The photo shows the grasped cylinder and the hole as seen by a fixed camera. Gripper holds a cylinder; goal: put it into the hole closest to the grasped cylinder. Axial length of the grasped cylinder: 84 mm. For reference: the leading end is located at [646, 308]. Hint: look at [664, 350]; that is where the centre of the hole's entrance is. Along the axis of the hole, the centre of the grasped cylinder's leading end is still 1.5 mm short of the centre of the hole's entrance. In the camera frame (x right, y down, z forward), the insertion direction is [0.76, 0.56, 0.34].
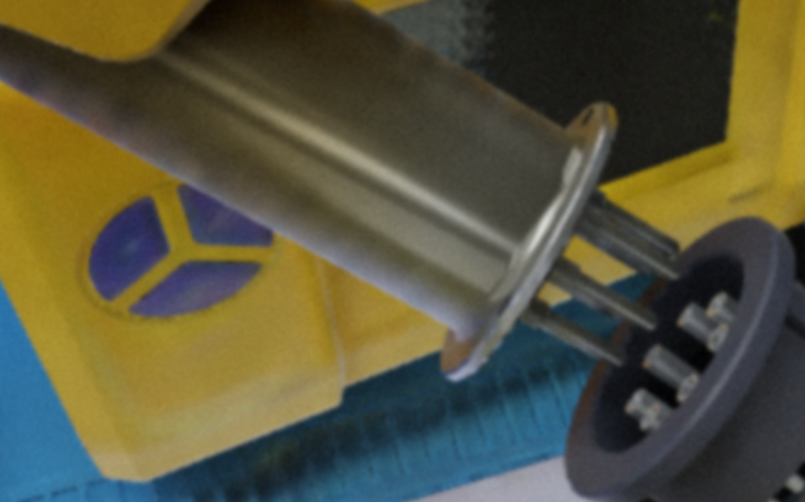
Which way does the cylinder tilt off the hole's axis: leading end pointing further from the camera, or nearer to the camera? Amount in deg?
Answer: 3.1° nearer

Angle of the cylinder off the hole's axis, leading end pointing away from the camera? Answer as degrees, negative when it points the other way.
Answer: -3.1

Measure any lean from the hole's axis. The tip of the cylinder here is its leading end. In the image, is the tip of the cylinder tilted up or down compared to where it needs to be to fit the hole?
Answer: up

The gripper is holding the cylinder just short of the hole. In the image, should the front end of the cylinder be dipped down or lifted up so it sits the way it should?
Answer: down

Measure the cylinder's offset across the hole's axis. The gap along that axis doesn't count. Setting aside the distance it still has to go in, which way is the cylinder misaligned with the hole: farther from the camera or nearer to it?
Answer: Farther

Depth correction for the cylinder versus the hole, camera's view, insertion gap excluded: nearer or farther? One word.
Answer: nearer

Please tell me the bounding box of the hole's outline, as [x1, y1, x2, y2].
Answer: [591, 252, 741, 452]

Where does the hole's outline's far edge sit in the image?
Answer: [633, 327]

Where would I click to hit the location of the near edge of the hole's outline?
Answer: [700, 376]

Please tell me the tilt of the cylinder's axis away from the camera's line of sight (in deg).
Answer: 74.5

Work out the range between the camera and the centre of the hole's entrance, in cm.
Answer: 12.6 cm

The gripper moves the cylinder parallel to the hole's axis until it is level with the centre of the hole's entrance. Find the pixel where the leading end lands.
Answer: [658, 316]

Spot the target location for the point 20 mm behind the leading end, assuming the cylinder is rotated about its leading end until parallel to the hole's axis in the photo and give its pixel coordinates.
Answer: [473, 187]
